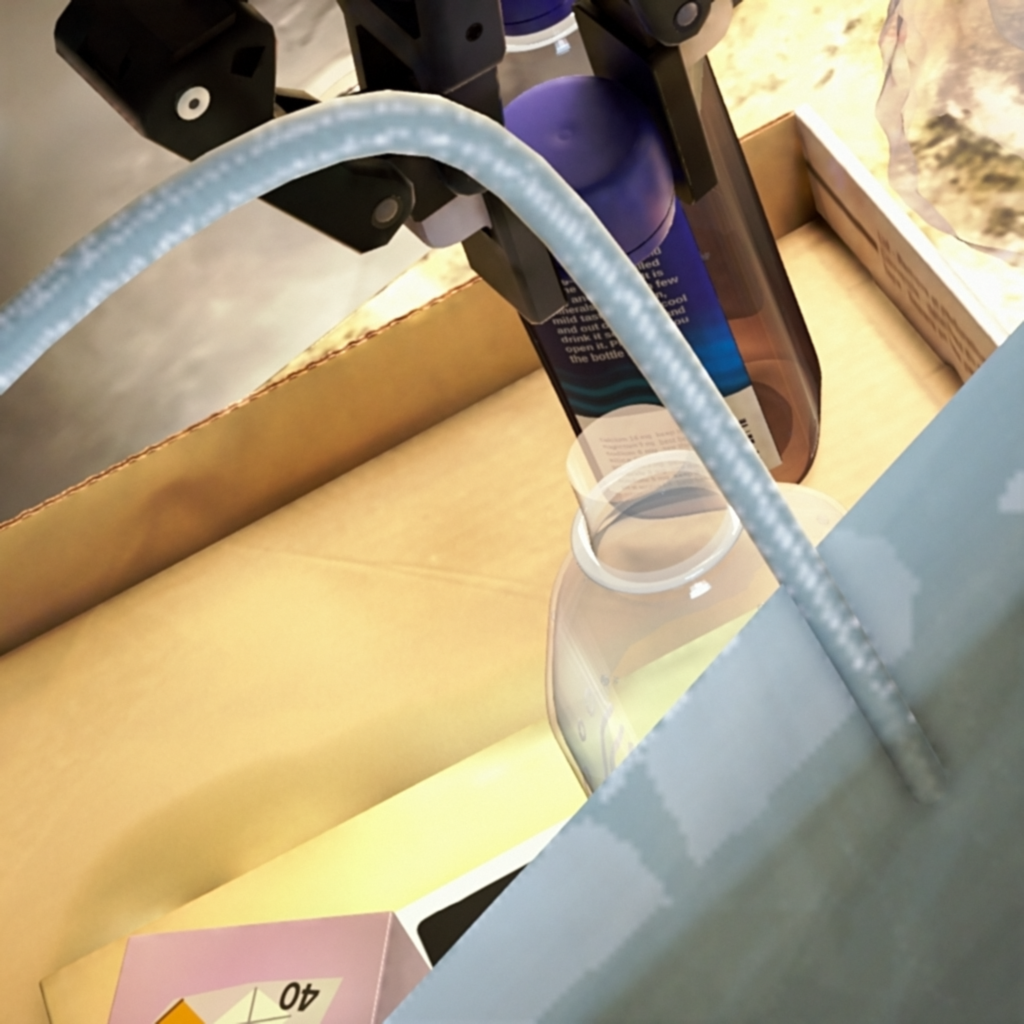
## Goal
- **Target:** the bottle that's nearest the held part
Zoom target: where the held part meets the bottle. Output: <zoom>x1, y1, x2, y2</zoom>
<zoom>410, 20, 1000, 610</zoom>
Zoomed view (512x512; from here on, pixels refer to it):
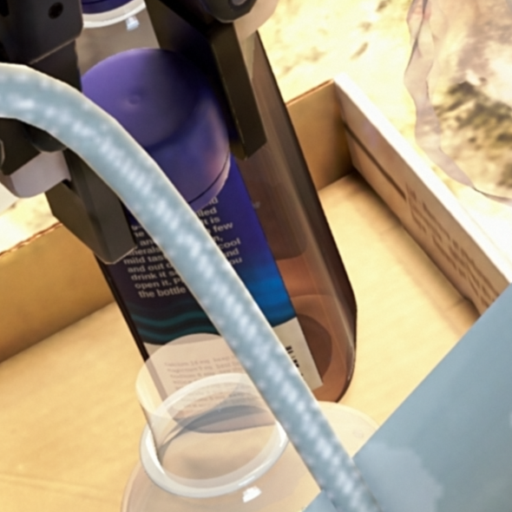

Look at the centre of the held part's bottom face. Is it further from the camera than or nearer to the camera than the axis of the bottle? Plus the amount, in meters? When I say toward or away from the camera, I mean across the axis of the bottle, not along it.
further, 0.0178 m

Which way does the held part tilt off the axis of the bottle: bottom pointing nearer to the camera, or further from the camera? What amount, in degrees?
further, 9°

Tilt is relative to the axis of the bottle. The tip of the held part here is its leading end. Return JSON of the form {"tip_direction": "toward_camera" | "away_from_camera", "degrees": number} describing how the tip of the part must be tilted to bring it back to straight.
{"tip_direction": "toward_camera", "degrees": 9}

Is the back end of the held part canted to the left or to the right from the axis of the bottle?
right
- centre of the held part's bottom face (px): [159, 171]
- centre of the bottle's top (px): [189, 375]
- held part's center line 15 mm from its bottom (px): [142, 122]
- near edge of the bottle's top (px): [204, 411]
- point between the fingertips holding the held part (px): [161, 180]
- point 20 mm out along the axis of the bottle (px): [159, 308]
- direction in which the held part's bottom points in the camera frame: [0.24, 0.55, 0.80]
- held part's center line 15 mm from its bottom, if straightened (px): [135, 116]
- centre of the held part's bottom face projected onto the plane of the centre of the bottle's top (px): [213, 300]
